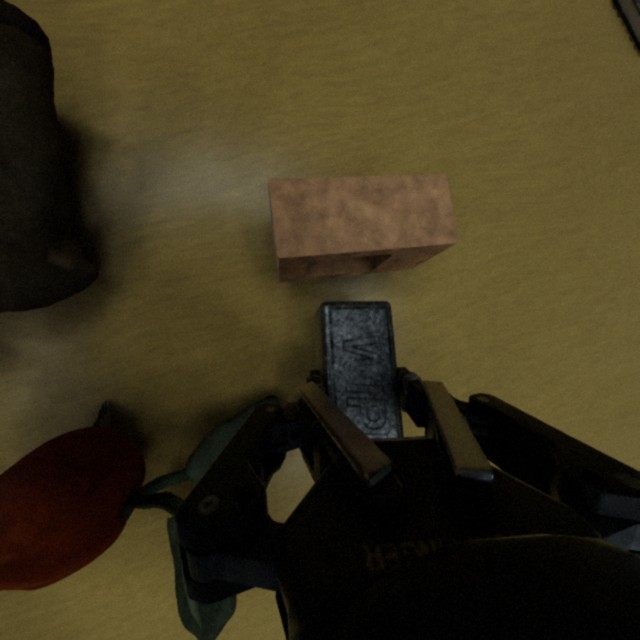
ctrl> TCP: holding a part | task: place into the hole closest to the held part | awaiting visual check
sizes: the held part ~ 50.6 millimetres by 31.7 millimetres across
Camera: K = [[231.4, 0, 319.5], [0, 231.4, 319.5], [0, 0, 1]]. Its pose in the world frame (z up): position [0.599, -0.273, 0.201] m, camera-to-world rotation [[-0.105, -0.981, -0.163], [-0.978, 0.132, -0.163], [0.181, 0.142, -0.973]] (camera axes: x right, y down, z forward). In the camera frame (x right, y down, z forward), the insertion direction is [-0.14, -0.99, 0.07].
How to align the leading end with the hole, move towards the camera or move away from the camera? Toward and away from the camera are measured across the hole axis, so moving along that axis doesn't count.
towards
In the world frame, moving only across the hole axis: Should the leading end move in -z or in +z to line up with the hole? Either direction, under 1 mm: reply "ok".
+z
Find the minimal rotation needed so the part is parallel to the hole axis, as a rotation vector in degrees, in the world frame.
[1, -4, 6]
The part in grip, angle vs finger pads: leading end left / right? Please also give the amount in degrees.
1° left
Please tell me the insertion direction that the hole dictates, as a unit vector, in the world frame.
[0.97, 0.00, -0.24]
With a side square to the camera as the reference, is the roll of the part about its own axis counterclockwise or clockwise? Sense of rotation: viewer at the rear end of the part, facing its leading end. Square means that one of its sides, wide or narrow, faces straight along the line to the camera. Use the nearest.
clockwise
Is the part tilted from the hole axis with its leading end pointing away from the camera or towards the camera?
away
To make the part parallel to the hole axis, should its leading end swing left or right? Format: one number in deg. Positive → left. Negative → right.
5
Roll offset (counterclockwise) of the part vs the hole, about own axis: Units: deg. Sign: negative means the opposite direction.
-2
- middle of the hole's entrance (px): [344, 266]
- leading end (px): [350, 305]
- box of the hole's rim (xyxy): [302, 253, 394, 277]
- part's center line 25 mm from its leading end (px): [352, 339]
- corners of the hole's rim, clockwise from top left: [307, 261], [394, 253], [372, 270], [302, 277]
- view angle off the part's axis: 78°
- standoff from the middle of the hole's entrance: 22.9 mm
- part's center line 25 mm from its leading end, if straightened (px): [355, 338]
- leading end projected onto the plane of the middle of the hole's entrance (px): [345, 274]
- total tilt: 7°
